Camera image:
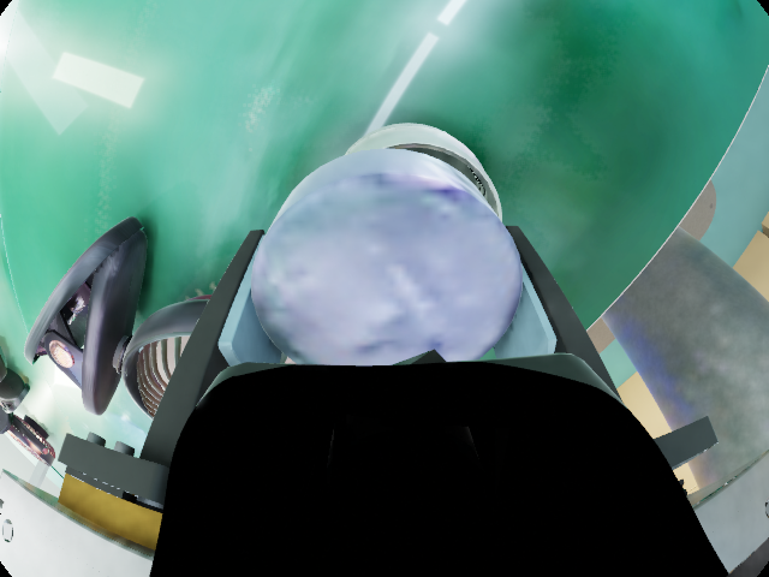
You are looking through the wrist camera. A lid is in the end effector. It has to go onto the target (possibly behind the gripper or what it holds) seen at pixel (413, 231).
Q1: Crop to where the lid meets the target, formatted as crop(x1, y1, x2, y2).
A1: crop(200, 50, 590, 440)
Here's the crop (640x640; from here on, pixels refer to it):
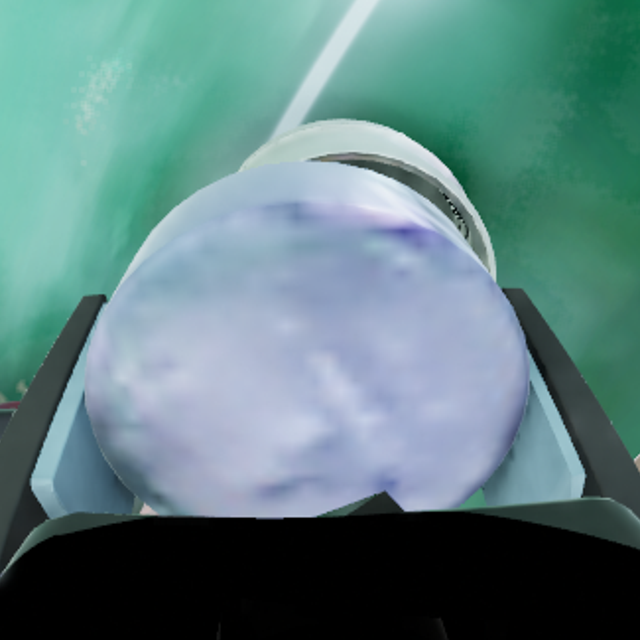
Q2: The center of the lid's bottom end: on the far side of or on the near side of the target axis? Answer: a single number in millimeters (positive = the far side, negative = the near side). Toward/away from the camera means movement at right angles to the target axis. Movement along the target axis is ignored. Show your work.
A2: Leading end at [305, 348], target at [351, 296]
Gap along the axis ≈ 17.8 mm
Pushed straight on, it lands at [305, 303]
Its miss has a component of 2.5 px to the far side
Scale that way ≈ 4.72 px/mm
Offset = 2.5 / 4.72 = 0.5 mm
=> 0.5
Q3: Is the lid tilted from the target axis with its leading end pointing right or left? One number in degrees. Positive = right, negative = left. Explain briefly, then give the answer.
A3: Leading end at [305, 348]
20 mm back along its center line: [309, 432]
If it were straight, that would be at [305, 424]
The difference has a component of 3.2 px right
At about 7.47 px/mm, that's 3.2 / 7.47 = 0.4 mm
Its tail end leans asin(0.4 / 20) = 1° that way, so its leading end points left
=> -1
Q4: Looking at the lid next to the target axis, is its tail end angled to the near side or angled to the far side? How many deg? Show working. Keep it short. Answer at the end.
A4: If it were straight, the lid would be seen about 30° from end-on
It's seen about 34° from end-on
Its tail end leans 34 - 30 = 4° to the far side, so its leading end points to the near side
=> 4° to the far side
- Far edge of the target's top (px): [358, 418]
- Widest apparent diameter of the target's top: 296 px
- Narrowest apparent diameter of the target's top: 270 px
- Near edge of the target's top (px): [339, 144]
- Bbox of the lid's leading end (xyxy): [120, 161, 489, 477]
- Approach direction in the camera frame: [0.00, -0.56, 0.83]
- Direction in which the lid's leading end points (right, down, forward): [-0.02, -0.62, 0.78]
